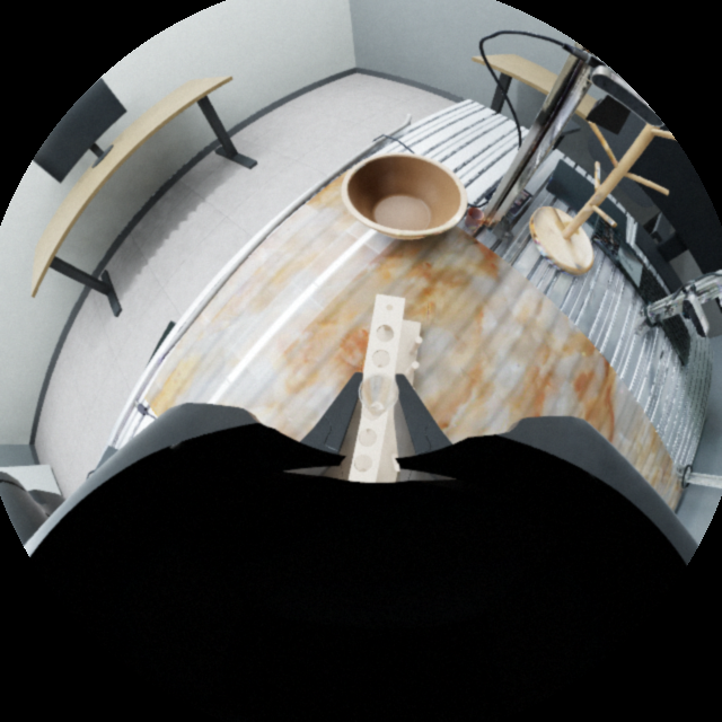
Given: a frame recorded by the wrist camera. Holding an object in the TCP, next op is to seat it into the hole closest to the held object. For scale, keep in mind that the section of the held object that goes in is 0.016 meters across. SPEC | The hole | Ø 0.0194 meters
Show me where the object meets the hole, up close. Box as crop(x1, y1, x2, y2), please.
crop(340, 340, 460, 460)
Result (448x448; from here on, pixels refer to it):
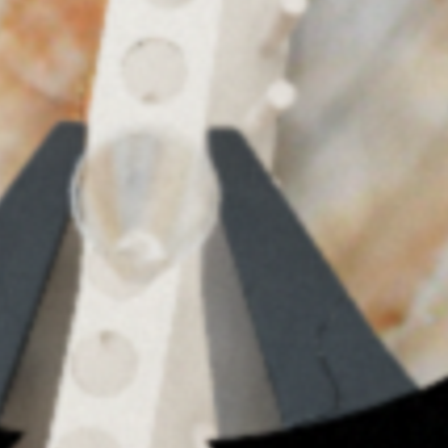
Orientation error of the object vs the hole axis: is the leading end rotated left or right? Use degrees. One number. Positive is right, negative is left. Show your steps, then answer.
Leading end at (137, 257)
50 mm back along its center line: (138, 248)
If it were straight, that would be at (136, 261)
The difference has a component of 2.2 px right
At about 4.27 px/mm, that's 2.2 / 4.27 = 0.5 mm
Its back end leans asin(0.5 / 50) = 1° that way, so its leading end points left
Answer: -1
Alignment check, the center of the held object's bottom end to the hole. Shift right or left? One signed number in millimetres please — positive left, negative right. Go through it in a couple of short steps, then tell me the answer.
Leading end at (137, 257), hole at (122, 267)
Gap along the axis ≈ 1.5 mm
Pushed straight in, it lands at (137, 257)
Its miss has a component of 14.8 px right
Scale that way ≈ 3.49 px/mm
Offset = 14.8 / 3.49 = 4.2 mm
Answer: 4.2
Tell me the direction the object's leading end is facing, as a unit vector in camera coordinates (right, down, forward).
[0.05, 0.22, 0.97]
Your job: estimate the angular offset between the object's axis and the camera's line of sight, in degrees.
2°
